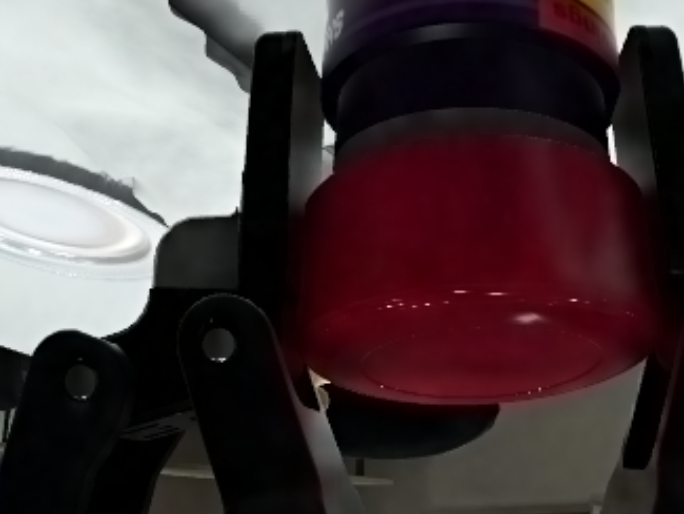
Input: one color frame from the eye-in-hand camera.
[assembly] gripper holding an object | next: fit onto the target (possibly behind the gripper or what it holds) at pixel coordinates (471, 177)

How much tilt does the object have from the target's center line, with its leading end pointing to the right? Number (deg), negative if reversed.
-2
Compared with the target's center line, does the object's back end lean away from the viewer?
no
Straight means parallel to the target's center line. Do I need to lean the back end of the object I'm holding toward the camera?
No.
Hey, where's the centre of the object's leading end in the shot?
(474, 229)
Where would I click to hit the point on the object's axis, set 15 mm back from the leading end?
(479, 324)
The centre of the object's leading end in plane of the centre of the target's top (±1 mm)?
no
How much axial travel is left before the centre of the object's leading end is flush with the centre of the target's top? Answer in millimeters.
8 mm
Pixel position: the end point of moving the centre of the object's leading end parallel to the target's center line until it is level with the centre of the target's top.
(473, 178)
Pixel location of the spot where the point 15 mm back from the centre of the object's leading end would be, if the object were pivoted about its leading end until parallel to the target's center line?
(476, 327)
